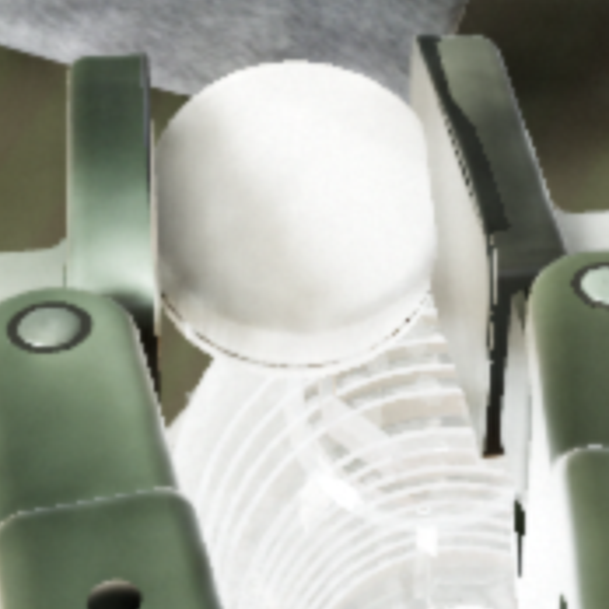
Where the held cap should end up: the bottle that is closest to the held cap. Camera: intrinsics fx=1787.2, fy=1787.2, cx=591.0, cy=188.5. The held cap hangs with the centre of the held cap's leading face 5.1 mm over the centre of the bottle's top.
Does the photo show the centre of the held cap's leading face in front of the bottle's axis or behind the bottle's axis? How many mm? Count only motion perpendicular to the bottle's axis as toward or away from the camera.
behind, 11 mm
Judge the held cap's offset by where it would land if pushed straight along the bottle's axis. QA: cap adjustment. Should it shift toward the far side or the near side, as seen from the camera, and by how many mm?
Near side, 11 mm
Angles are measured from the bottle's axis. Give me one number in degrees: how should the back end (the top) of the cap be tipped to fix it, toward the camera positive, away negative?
-4°
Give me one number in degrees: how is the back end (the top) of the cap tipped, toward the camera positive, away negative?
+4°
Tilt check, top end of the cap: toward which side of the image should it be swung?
Left
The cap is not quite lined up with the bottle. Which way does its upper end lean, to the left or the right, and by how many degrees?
To the right, 7°
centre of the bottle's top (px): (424, 345)
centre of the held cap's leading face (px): (295, 240)
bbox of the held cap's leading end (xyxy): [145, 111, 441, 379]
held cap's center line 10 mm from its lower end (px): (298, 197)
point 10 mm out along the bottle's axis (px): (421, 302)
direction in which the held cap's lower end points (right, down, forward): [-0.18, 0.43, 0.89]
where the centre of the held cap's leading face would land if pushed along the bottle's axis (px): (300, 263)
